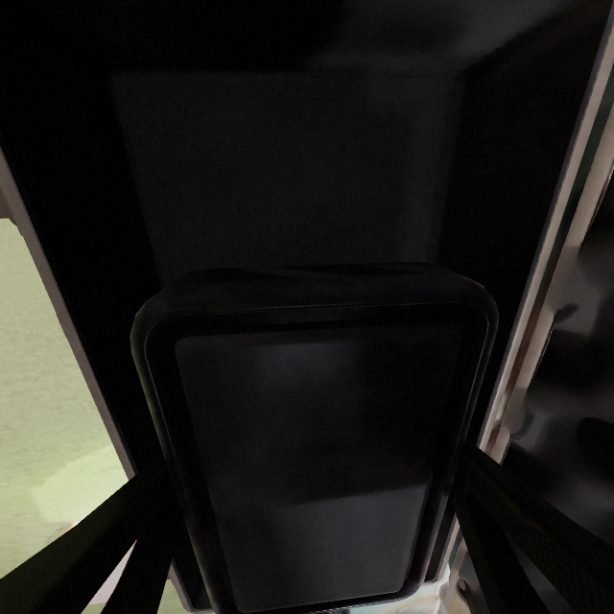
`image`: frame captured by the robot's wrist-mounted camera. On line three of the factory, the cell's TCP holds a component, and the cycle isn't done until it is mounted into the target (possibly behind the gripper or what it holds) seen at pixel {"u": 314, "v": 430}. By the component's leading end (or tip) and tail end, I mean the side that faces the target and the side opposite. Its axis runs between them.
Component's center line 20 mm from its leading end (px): (323, 507)
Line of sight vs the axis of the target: 48°
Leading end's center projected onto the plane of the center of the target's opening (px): (315, 444)
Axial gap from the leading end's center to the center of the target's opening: 2.6 mm

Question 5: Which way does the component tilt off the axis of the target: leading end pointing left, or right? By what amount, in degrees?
Left, 1°

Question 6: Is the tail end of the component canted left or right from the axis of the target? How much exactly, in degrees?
Right, 1°

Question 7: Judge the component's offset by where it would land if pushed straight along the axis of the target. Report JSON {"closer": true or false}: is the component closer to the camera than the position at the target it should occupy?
{"closer": false}

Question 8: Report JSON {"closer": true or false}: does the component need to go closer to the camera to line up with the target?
{"closer": true}

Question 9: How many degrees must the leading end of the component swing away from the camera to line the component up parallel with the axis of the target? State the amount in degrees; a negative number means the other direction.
0
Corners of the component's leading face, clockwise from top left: (151, 271), (463, 259), (402, 545), (224, 567)
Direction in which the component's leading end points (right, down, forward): [-0.09, -0.37, 0.92]

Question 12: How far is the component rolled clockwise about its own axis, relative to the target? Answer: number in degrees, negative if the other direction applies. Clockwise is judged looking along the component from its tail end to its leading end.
1

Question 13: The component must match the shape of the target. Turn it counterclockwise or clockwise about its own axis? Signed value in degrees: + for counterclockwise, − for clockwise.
1
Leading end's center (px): (315, 450)
